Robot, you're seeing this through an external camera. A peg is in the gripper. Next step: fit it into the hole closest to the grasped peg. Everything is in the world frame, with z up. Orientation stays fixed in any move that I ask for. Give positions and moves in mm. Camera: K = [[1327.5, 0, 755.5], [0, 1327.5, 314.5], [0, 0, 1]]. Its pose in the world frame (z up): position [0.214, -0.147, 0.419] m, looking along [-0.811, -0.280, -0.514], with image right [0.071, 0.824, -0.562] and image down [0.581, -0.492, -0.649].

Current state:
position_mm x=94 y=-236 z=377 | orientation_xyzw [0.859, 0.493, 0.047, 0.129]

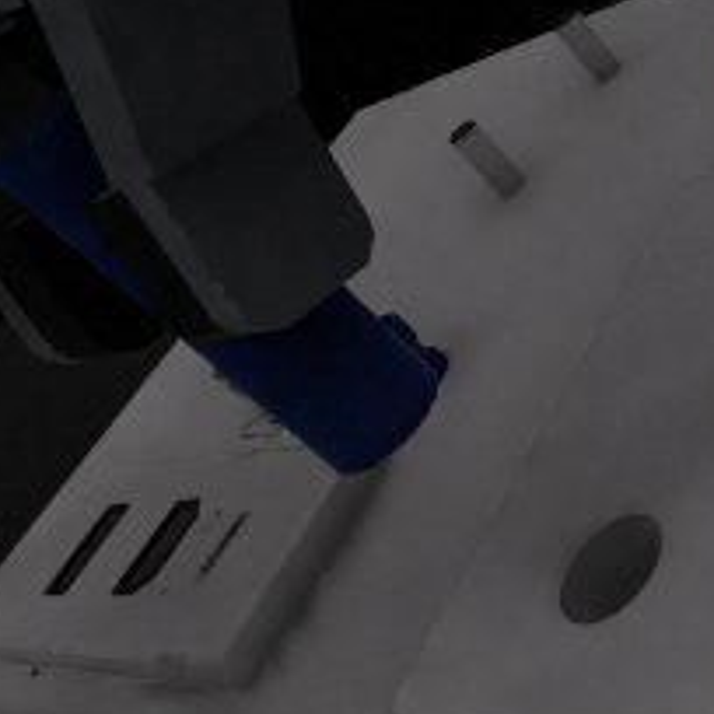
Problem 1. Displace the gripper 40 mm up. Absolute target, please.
x=94 y=-236 z=417

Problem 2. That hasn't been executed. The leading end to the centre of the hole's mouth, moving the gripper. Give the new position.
x=95 y=-230 z=342

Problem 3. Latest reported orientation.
[0.859, 0.493, 0.047, 0.129]
